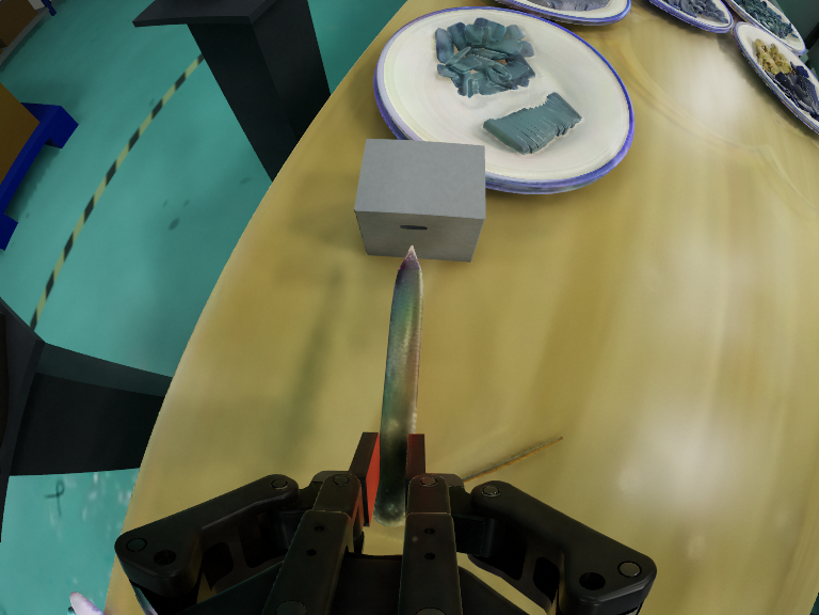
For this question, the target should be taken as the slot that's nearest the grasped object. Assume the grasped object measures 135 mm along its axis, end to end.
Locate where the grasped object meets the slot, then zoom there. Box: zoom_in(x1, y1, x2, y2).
zoom_in(300, 170, 490, 360)
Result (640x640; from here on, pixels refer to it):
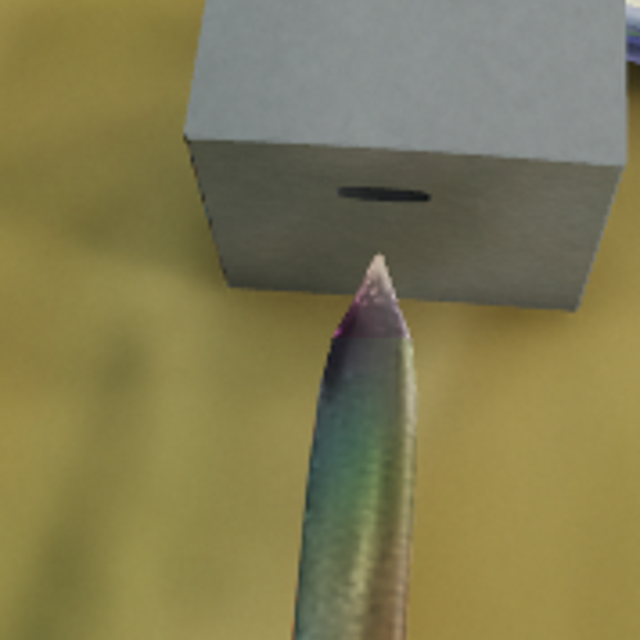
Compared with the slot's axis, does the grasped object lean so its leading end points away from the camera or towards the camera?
away
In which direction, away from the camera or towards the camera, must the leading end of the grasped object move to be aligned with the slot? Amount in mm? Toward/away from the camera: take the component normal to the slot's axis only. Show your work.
Leading end at x=379, y=254, slot at x=383, y=194
Gap along the axis ≈ 13.1 mm
Pushed straight in, it lands at x=385, y=179
Its miss has a component of 15.5 px towards the camera
Scale that way ≈ 2.92 px/mm
Offset = 15.5 / 2.92 = 5.3 mm
Answer: 5.3 mm away
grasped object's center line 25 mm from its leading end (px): x=366, y=399
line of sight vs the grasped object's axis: 57°
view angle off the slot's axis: 63°
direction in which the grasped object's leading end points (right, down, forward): [0.07, -0.91, 0.41]
